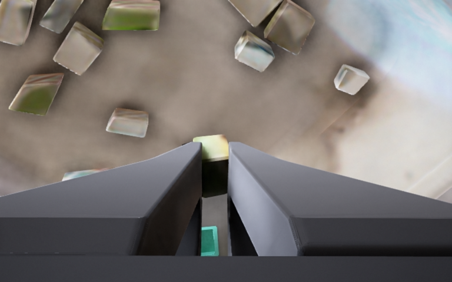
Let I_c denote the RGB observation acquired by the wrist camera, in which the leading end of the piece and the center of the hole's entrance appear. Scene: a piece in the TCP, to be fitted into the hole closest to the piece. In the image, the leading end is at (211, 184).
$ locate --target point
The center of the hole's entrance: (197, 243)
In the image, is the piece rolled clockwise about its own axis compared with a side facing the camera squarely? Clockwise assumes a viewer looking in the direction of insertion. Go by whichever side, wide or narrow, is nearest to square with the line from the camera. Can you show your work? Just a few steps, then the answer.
Across its leading end, its midline runs from (198, 186) to (225, 182)
Square to the camera, that would run from (198, 184) to (225, 184)
So it's rolled about 12° counterclockwise
So: no

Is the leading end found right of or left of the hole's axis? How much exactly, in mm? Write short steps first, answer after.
Leading end at (211, 184), hole at (197, 243)
Gap along the axis ≈ 12.5 mm
Pushed straight in, it lands at (216, 224)
Its miss has a component of 21.7 px right
Scale that way ≈ 4.14 px/mm
Offset = 21.7 / 4.14 = 5.2 mm
So: 5.2 mm right

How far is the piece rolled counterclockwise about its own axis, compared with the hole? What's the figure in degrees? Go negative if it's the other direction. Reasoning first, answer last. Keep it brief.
Across its leading end, its midline runs from (198, 186) to (225, 182)
Matched to the hole, that would run from (198, 185) to (225, 184)
So it's rolled about 9° counterclockwise
So: 9

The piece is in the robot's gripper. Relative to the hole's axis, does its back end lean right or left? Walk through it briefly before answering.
Leading end at (211, 184)
10 mm back along its center line: (211, 154)
If it were straight, that would be at (207, 149)
The difference has a component of 3.6 px right
At about 4.5 px/mm, that's 3.6 / 4.5 = 0.8 mm
Its back end leans asin(0.8 / 10) = 5° that way, so its leading end points left
So: right

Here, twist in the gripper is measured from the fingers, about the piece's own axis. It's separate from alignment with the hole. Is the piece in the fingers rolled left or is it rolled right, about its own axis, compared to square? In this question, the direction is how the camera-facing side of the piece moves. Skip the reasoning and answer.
right

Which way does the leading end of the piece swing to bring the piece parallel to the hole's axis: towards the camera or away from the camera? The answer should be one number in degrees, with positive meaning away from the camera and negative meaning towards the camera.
-11

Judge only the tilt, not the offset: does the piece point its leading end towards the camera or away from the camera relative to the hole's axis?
away

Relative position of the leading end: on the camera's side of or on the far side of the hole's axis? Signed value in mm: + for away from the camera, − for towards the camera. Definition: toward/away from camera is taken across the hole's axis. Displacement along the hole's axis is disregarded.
5.5

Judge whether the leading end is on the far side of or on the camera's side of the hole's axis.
far side

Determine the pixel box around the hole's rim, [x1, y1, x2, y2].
[181, 228, 215, 258]

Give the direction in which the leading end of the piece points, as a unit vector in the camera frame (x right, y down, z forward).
[-0.02, 0.71, 0.70]

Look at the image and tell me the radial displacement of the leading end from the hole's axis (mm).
7.6
